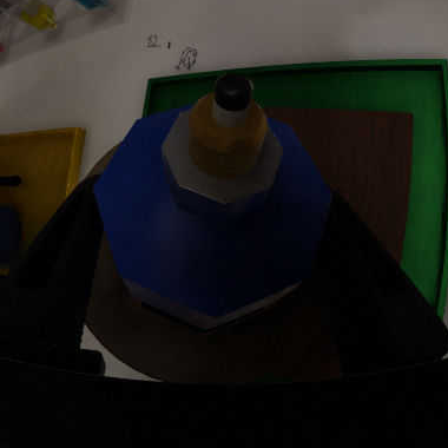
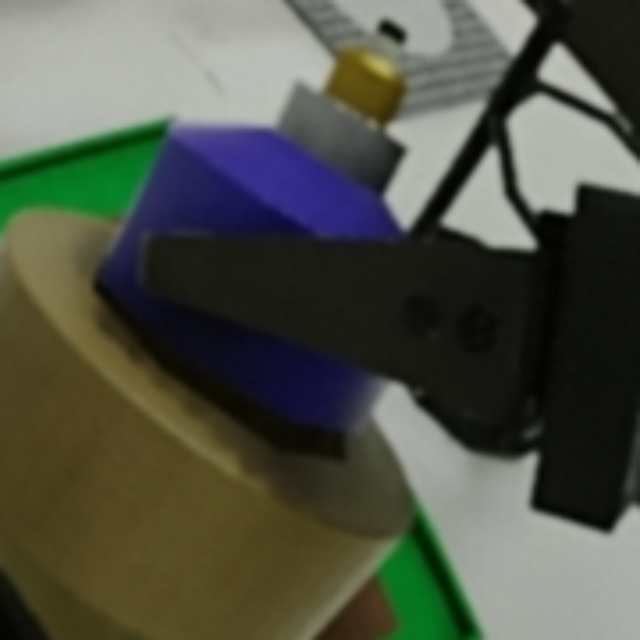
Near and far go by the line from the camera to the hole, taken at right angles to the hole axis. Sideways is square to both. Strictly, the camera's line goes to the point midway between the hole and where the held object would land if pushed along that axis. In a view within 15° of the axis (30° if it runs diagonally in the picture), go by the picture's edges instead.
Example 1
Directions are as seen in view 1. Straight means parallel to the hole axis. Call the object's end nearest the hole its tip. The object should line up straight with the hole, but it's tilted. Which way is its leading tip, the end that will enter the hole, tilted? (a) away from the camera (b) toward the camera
b
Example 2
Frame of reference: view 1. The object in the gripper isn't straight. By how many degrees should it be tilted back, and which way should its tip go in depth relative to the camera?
4°, tip away from the camera
